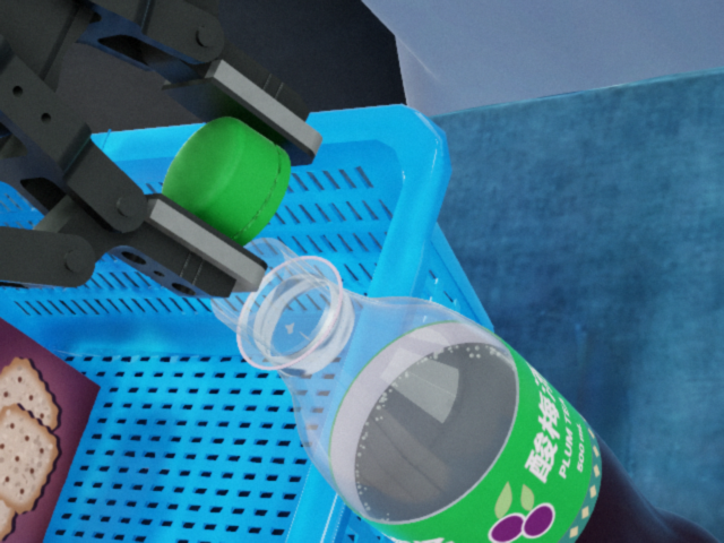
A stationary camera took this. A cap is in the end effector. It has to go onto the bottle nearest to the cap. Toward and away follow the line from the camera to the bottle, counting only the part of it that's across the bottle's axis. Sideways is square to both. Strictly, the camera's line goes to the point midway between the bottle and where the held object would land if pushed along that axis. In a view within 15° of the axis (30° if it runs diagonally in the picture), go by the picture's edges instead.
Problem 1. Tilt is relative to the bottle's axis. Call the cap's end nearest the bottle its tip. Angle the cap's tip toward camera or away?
away
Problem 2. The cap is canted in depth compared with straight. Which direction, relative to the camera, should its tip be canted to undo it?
Away from the camera
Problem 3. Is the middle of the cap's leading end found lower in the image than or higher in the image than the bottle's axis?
higher
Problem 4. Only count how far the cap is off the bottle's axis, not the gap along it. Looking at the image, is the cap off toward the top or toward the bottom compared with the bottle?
It's off toward the top of the image.
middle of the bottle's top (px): [250, 280]
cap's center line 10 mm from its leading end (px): [218, 179]
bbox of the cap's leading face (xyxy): [206, 147, 291, 253]
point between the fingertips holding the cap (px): [251, 203]
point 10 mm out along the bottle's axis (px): [225, 260]
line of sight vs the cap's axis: 62 degrees
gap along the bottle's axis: 11.3 mm
